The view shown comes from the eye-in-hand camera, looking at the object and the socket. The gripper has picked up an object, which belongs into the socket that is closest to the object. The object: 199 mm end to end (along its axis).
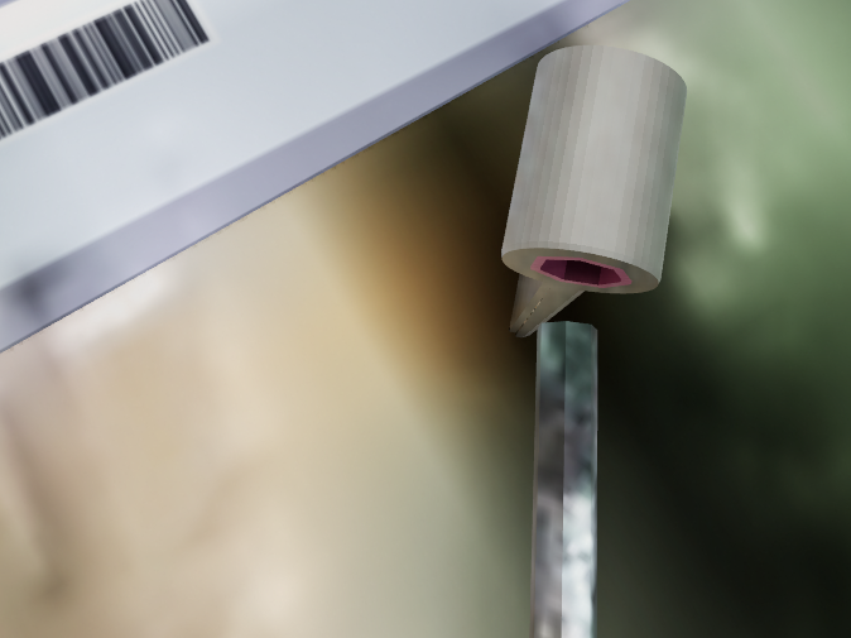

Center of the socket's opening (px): (580, 272)
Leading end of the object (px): (567, 326)
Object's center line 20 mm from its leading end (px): (563, 524)
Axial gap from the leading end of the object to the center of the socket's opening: 5.0 mm
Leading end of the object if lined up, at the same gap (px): (572, 319)
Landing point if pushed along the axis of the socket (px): (575, 281)

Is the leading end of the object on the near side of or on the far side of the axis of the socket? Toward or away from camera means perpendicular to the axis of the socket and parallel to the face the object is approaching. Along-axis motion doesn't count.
Far side

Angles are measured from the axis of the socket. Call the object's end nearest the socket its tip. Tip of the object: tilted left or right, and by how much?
Left by 8°

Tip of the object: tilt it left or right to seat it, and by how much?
Right by 8°

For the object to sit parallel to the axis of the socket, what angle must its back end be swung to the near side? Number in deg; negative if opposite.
0
